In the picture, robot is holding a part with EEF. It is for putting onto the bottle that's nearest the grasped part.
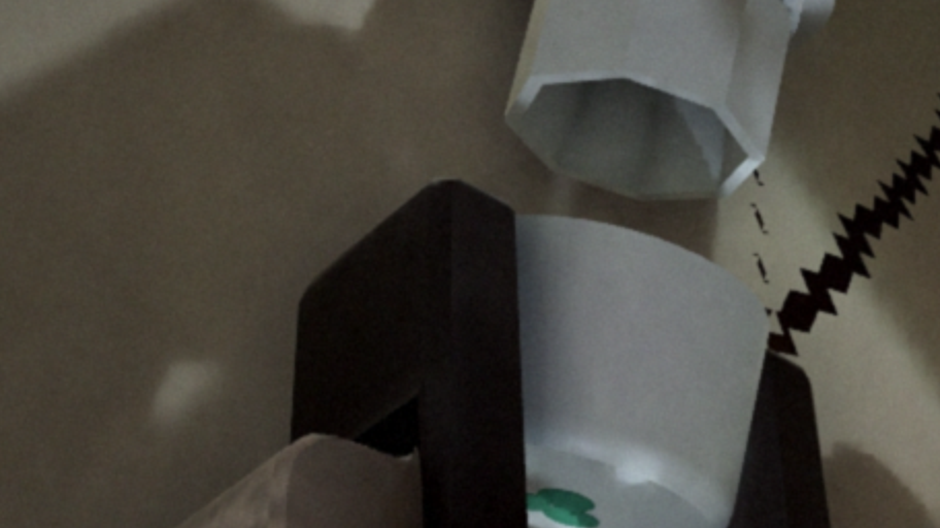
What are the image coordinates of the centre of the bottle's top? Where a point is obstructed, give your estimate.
(631, 139)
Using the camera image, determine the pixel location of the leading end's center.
(601, 298)
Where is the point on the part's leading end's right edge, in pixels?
(767, 339)
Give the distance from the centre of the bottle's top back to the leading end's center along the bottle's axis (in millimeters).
17.4
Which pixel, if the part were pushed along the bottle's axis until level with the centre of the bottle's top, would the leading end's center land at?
(640, 128)
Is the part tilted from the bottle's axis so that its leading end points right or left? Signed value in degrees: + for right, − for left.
0.5
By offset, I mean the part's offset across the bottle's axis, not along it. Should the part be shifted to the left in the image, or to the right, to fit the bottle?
It should be shifted to the left.
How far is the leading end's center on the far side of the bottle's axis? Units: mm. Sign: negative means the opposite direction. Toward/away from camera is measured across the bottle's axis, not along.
-2.5
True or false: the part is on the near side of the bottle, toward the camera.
True
